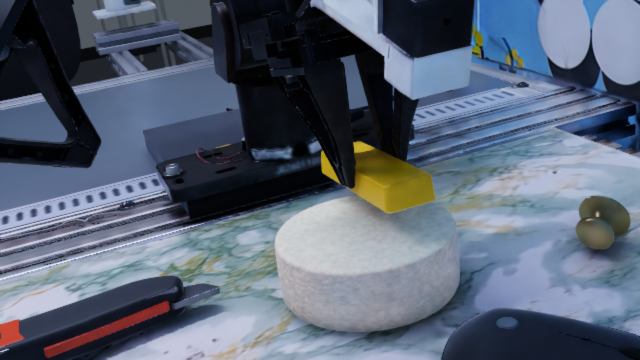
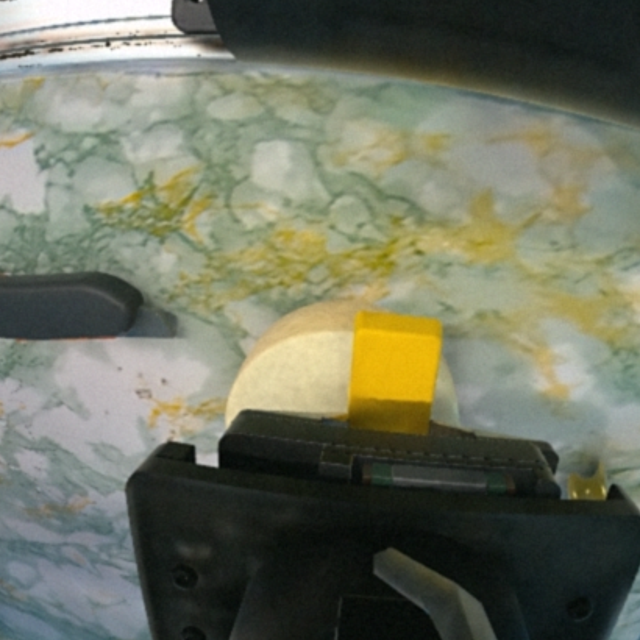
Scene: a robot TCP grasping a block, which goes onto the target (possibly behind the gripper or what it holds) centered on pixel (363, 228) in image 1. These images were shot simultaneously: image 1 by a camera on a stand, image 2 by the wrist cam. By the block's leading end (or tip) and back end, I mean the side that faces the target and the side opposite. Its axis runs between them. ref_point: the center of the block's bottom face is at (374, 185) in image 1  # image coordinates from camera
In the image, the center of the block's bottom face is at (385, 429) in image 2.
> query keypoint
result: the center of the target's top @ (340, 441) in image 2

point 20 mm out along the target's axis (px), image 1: (360, 195)
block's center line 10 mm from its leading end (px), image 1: (372, 169)
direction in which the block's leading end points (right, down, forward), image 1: [0.14, 0.94, 0.31]
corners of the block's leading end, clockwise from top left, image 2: (355, 309), (442, 318), (410, 522), (339, 516)
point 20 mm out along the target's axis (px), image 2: (335, 471)
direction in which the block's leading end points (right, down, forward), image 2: [-0.03, -0.35, 0.94]
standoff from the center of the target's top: 15 mm
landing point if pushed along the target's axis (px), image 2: (386, 408)
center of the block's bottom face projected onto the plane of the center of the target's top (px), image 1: (376, 208)
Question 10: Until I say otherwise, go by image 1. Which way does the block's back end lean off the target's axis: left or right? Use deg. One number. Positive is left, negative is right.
0.9
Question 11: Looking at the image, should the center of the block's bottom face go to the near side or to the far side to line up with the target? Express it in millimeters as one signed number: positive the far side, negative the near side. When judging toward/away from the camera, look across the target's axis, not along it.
-25
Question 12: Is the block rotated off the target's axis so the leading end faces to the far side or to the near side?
near side
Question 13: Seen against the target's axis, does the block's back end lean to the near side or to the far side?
far side
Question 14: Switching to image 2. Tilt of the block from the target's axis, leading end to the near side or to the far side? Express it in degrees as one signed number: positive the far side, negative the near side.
3.2
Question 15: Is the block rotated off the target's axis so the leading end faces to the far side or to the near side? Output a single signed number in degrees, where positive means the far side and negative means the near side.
3.2
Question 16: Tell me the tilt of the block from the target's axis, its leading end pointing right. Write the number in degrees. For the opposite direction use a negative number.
-0.4
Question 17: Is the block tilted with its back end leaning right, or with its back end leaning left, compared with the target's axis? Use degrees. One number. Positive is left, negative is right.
-0.4
